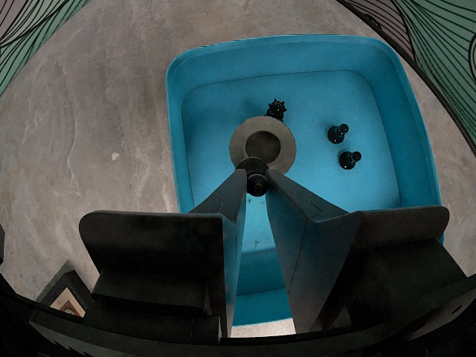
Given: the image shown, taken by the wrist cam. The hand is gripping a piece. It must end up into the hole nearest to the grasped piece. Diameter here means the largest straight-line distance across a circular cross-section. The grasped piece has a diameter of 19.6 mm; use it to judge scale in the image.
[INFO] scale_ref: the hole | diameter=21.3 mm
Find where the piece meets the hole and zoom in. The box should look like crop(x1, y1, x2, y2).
crop(210, 110, 340, 240)
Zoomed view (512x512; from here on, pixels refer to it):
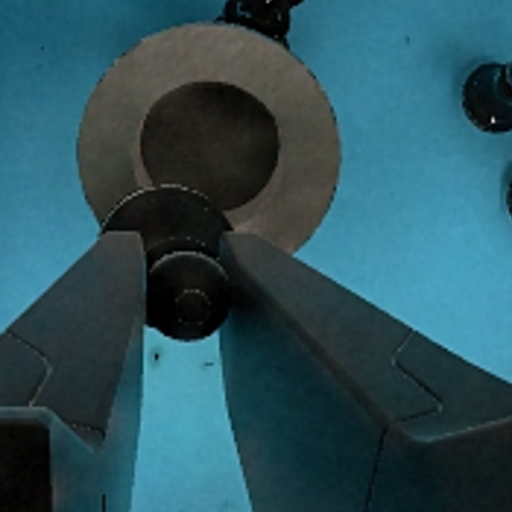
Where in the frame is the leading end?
(164, 252)
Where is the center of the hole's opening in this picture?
(208, 156)
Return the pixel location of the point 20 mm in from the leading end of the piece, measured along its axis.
(179, 281)
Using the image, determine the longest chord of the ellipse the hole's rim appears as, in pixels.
153
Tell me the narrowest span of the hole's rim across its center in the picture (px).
150
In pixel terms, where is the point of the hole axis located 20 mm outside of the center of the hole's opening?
(206, 182)
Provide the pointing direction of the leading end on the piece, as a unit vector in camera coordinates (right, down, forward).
[-0.03, -0.19, 0.98]
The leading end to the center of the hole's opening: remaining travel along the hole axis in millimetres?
Hard to tell from nearly end-on: probably 0 to 5 mm. A side view would help.
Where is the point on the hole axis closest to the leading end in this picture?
(208, 159)
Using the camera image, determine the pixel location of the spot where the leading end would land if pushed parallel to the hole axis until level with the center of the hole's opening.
(165, 248)
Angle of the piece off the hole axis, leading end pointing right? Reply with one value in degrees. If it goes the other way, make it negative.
-9
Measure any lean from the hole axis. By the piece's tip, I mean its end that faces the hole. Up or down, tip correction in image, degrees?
Up 4°
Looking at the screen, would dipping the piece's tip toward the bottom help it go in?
No
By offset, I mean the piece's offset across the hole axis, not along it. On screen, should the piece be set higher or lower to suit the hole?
higher
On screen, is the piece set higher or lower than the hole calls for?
lower
